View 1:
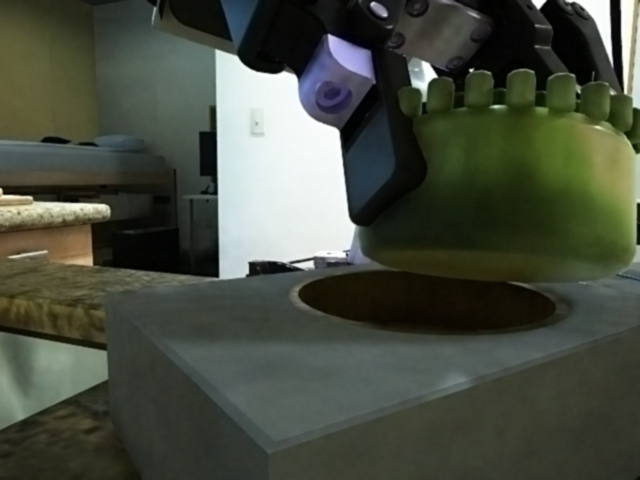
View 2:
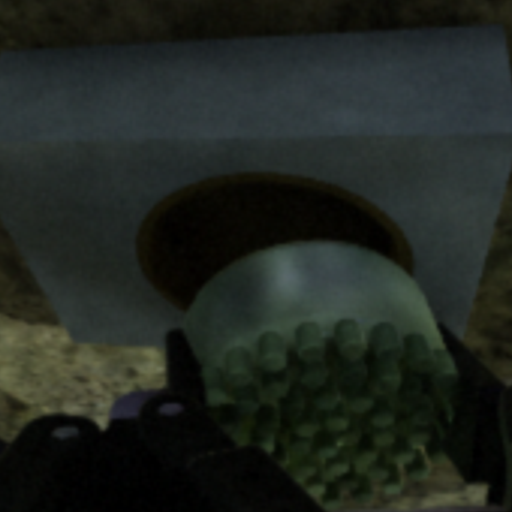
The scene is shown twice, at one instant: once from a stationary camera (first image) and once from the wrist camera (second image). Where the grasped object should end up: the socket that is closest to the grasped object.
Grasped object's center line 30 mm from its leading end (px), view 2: x=320, y=423
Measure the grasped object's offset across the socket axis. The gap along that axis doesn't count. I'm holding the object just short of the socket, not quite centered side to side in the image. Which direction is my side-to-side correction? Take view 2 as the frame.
Leftward.
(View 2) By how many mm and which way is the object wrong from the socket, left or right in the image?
8.5 mm right
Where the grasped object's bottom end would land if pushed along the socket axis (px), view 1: x=482, y=301
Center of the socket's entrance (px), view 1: x=420, y=293
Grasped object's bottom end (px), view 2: x=298, y=324
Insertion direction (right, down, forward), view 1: [-0.01, 0.99, 0.12]
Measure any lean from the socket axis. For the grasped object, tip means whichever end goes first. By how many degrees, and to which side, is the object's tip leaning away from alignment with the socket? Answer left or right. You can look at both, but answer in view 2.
12 degrees, left
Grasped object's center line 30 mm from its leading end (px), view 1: x=490, y=148
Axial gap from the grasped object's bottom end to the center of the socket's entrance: 7.6 mm
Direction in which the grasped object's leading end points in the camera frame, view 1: [-0.10, 0.98, -0.15]
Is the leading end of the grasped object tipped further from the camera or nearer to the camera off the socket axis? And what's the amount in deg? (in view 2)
Further, 12°
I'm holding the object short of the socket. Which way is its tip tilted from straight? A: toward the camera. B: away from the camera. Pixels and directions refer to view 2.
B
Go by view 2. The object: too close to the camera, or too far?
Too far
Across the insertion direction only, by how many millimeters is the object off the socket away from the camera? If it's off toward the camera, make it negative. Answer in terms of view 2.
+12.5 mm
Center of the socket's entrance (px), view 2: x=269, y=268
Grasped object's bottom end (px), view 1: x=484, y=269
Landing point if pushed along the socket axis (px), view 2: x=300, y=299
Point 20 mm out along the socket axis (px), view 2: x=261, y=338
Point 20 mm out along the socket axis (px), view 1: x=423, y=214
